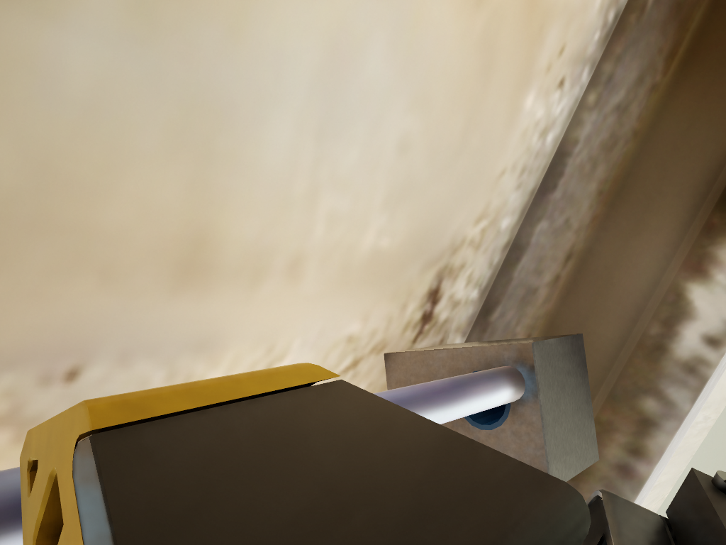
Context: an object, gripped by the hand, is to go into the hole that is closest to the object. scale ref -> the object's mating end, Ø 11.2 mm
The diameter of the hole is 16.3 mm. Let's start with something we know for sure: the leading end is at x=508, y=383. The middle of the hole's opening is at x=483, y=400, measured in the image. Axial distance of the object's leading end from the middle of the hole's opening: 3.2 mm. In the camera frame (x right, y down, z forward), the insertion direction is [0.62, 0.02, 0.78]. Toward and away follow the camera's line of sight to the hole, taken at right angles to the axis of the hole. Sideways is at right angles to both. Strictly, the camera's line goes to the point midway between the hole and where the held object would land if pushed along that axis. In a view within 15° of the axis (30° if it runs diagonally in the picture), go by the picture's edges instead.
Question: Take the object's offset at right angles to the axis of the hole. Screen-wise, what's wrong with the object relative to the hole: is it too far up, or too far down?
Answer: It's too far up on the screen.
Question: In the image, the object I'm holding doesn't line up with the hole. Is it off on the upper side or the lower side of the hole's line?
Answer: upper
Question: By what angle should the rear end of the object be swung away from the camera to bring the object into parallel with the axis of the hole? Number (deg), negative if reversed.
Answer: -0.3
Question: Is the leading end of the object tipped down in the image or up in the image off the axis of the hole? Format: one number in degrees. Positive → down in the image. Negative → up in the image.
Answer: 0.5
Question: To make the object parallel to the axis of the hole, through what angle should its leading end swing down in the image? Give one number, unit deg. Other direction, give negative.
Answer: -0.5
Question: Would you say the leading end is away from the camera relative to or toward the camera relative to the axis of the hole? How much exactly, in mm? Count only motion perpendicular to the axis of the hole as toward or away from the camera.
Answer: toward, 13 mm
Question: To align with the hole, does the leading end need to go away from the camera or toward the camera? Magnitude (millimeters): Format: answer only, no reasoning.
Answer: away, 13 mm
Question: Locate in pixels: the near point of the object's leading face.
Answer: x=524, y=379
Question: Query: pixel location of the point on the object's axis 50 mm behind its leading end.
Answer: x=422, y=406
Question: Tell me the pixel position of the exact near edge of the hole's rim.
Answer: x=504, y=393
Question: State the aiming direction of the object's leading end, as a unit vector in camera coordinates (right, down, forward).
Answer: [0.63, 0.02, 0.78]
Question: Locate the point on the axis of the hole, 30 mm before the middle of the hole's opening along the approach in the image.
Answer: x=435, y=414
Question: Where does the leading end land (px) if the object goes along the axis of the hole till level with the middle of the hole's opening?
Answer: x=513, y=382
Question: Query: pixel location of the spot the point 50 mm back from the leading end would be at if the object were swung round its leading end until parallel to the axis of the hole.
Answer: x=423, y=407
